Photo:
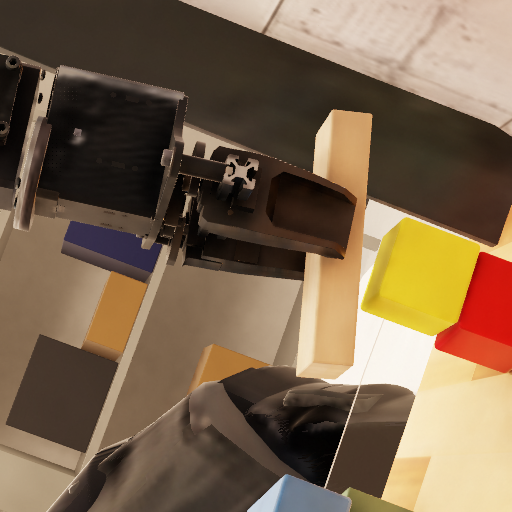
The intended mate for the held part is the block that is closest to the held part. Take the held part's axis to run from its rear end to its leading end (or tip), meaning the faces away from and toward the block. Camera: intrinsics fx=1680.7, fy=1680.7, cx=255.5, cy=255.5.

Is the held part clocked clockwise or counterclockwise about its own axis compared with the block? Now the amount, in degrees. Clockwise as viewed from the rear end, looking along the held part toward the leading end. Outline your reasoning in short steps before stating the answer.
Across its leading end, its midline runs from [344, 373] to [363, 126]
Matched to the block, that would run from [344, 373] to [364, 125]
So it's rolled about 1° counterclockwise
=> counterclockwise, 1 degree
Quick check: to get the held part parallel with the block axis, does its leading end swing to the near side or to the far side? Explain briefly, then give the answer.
If it were straight, the held part would be seen about 82° from end-on
It's seen about 79° from end-on
Its rear end leans 82 - 79 = 3° to the near side, so its leading end points to the far side
=> near side
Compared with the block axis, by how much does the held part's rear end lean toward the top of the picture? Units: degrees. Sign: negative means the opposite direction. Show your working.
Leading end at [354, 247]
10 mm back along its center line: [326, 243]
If it were straight, that would be at [327, 237]
The difference has a component of 6.5 px toward the bottom of the picture
At about 2.86 px/mm, that's 6.5 / 2.86 = 2.3 mm
Its rear end leans asin(2.3 / 10) = 13° that way, so its leading end points toward the top of the picture
=> -13
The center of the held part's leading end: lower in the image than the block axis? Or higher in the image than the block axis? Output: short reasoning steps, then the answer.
Leading end at [354, 247], block at [380, 263]
Gap along the axis ≈ 10.9 mm
Pushed straight on, it lands at [383, 258]
Its miss has a component of 5.6 px toward the top of the picture
Scale that way ≈ 2.85 px/mm
Offset = 5.6 / 2.85 = 2.0 mm
=> higher
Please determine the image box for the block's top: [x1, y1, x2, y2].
[357, 214, 404, 310]
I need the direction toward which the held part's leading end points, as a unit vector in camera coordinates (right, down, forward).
[0.98, 0.13, 0.14]
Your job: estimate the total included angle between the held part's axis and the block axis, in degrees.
14 degrees
